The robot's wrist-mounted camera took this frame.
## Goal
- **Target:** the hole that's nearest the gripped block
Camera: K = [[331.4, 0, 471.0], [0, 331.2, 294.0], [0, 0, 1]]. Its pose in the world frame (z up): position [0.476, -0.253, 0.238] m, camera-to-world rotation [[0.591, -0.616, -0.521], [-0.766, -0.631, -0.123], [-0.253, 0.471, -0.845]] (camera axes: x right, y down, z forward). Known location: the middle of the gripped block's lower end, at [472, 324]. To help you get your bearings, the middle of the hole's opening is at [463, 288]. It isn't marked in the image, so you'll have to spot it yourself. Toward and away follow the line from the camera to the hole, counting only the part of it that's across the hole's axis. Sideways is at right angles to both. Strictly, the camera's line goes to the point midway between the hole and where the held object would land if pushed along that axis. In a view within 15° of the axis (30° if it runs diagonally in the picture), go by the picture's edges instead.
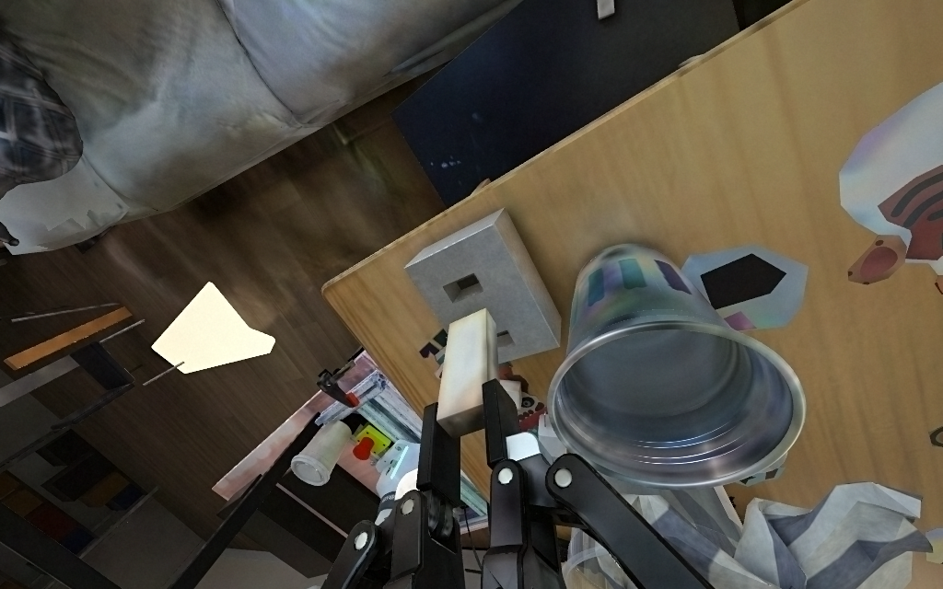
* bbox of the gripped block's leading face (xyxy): [449, 307, 496, 339]
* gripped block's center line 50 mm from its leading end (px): [470, 380]
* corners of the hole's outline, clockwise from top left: [442, 286], [473, 272], [484, 291], [452, 303]
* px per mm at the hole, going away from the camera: 1.2
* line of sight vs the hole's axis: 32°
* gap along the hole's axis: 29.8 mm
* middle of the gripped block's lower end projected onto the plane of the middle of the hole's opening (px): [483, 301]
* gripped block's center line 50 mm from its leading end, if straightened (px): [448, 378]
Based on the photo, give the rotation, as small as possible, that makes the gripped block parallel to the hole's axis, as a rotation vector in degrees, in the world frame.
[-10, -8, 0]
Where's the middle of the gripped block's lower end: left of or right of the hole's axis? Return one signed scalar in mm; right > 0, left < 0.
16.7
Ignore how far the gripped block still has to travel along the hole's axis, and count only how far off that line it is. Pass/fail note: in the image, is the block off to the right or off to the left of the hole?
Off to the right
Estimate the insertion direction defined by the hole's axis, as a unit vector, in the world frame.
[0.00, 0.00, -1.00]
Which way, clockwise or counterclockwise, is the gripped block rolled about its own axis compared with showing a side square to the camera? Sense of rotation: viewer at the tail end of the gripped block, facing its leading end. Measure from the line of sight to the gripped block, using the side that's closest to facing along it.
counterclockwise
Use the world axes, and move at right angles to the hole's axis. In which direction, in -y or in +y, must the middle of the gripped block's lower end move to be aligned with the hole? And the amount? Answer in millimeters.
+y, 16.5 mm
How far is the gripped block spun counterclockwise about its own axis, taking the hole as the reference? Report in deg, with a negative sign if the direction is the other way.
-2
